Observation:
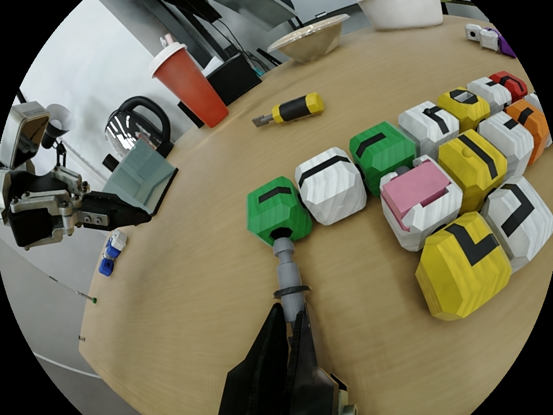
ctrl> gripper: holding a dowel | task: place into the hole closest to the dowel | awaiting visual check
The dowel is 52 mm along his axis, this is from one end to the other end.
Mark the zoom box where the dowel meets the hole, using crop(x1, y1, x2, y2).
crop(230, 210, 340, 320)
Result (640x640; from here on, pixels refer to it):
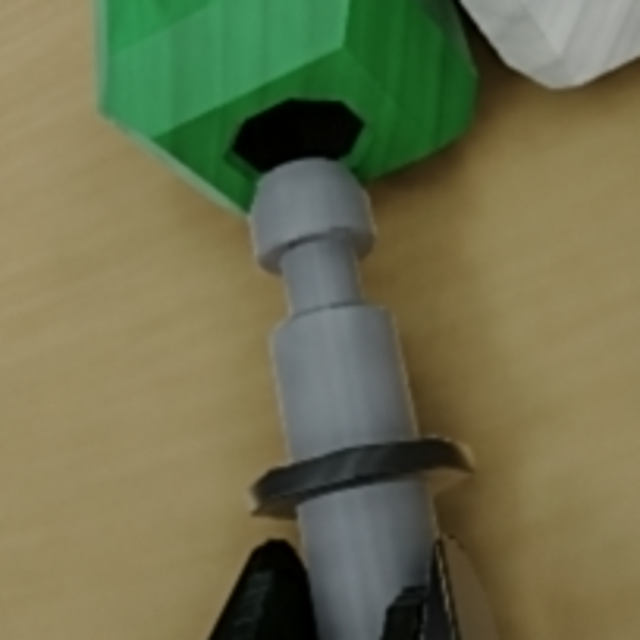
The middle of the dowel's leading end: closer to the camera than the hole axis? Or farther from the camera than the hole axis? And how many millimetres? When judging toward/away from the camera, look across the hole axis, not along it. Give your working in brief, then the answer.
Leading end at (303, 177), hole at (298, 143)
Gap along the axis ≈ 3.4 mm
Pushed straight in, it lands at (296, 144)
Its miss has a component of 1.2 px farther from the camera
Scale that way ≈ 6.47 px/mm
Offset = 1.2 / 6.47 = 0.2 mm
=> 0.2 mm farther
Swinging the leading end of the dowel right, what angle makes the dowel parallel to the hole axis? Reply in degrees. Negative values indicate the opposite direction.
0
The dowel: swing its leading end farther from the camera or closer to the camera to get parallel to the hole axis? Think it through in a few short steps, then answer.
If it were straight, the dowel would be seen about 58° from end-on
It's seen about 65° from end-on
Its tail end leans 65 - 58 = 7° farther from the camera, so its leading end points closer to the camera
=> farther
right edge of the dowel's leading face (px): (353, 167)
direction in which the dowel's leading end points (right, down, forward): [-0.15, -0.81, 0.57]
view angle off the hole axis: 56°
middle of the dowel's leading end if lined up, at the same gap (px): (304, 175)
